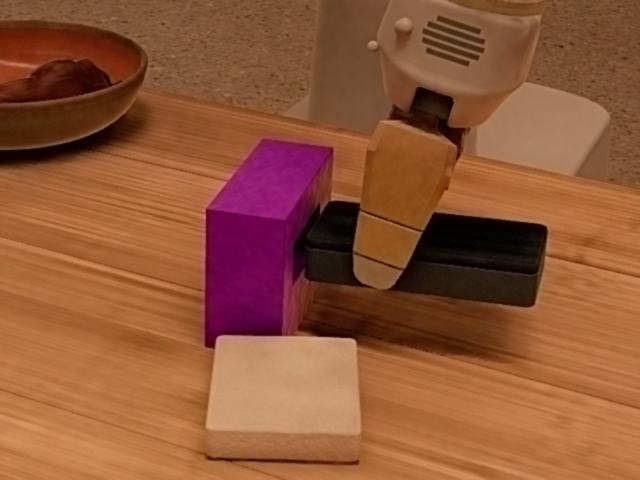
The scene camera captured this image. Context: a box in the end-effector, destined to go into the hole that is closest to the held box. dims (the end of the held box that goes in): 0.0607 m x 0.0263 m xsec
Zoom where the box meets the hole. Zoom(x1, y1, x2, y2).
zoom(230, 40, 600, 410)
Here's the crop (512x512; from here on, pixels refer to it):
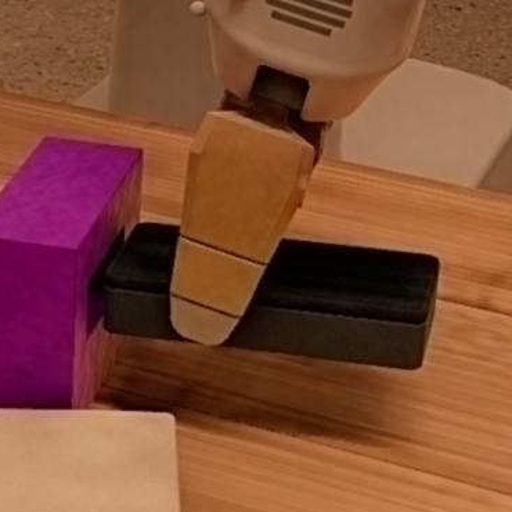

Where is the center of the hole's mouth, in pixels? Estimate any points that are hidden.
(105, 282)

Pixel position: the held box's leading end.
(118, 274)

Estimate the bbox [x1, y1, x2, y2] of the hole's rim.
[85, 223, 125, 343]

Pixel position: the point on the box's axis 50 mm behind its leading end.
(236, 289)

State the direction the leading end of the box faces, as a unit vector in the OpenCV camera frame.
[-0.97, -0.12, 0.20]

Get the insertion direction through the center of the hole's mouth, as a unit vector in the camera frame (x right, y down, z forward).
[-0.97, -0.14, 0.20]

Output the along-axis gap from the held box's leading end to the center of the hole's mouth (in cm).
0.5 cm

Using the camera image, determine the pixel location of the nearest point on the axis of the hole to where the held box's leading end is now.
(116, 283)

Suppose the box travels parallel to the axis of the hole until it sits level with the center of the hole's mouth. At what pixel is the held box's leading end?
(107, 273)

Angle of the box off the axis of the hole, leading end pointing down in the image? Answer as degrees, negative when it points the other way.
1

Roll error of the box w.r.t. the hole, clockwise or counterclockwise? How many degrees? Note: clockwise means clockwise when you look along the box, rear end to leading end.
Clockwise, 1°

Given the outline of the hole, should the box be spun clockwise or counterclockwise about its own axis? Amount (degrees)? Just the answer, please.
Counterclockwise, 1°

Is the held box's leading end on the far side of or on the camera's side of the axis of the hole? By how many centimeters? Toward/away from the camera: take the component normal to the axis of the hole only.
Can't tell exactly from this view: somewhere between 0.5 cm to the camera's side and 0.7 cm to the far side. A closer look or another angle would help.

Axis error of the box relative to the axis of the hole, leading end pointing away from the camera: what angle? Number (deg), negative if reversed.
0

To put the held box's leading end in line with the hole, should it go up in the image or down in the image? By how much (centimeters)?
Down, 0.4 cm

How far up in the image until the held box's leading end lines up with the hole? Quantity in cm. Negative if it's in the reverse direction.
-0.4
